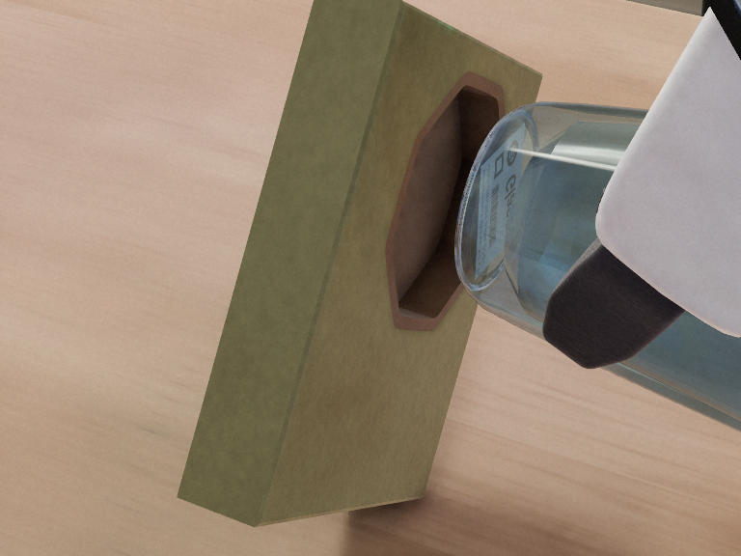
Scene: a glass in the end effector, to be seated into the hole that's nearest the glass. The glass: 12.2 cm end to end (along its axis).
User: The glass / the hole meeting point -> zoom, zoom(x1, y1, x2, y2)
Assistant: zoom(260, 0, 670, 410)
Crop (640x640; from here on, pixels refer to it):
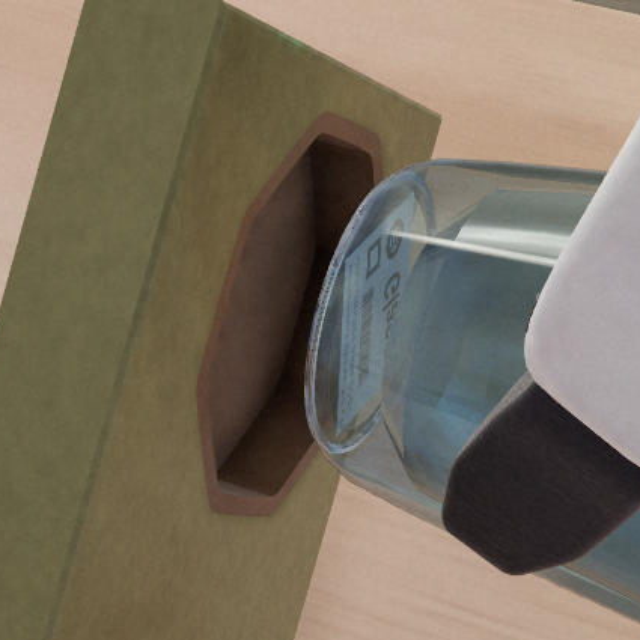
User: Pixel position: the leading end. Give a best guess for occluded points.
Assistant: (366, 311)
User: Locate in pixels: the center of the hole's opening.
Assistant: (297, 319)
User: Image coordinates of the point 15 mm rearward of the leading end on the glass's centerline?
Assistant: (452, 336)
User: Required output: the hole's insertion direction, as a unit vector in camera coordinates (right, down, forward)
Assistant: [-0.88, -0.27, 0.40]
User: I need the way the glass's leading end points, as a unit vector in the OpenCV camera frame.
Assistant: [-0.88, -0.28, 0.39]
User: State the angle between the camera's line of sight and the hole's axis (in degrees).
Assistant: 68
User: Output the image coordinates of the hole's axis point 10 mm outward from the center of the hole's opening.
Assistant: (356, 336)
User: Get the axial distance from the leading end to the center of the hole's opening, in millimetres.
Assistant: 2.6
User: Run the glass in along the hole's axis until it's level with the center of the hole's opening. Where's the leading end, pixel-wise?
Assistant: (351, 307)
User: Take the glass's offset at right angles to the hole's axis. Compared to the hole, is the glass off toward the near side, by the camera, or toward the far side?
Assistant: Toward the far side, 21.6 mm.
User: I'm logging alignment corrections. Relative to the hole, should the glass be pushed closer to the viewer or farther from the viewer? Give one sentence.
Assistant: It should be pushed closer to the viewer.
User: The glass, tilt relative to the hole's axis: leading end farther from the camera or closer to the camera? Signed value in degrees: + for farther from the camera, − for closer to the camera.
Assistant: -1
